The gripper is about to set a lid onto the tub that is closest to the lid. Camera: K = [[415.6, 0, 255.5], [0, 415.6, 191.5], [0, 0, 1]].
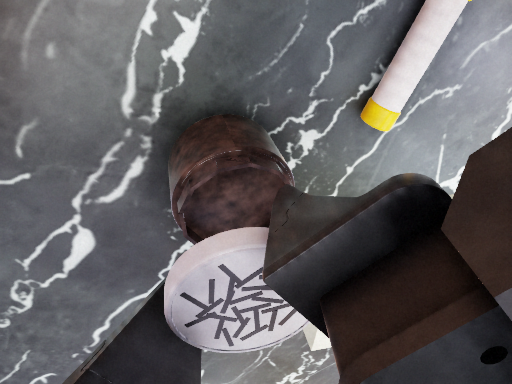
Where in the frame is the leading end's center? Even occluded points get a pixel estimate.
[244, 284]
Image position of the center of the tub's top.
[239, 213]
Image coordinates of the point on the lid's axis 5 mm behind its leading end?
[246, 297]
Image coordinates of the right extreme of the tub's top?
[296, 196]
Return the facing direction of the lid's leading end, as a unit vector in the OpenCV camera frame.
[-0.16, -0.60, 0.78]
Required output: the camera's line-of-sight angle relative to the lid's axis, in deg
50 deg
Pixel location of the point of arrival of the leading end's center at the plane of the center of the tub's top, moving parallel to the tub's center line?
[227, 225]
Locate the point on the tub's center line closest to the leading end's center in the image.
[258, 272]
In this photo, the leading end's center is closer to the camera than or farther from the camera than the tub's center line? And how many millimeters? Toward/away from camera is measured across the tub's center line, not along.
farther, 3.5 mm
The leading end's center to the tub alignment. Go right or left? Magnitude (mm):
right, 5.3 mm
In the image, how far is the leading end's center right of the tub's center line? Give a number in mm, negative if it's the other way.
-5.3
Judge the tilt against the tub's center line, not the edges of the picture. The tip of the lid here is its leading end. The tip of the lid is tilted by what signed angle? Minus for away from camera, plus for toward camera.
-2°
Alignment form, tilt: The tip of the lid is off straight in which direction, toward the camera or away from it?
The tip is off straight by 2° away from the camera.
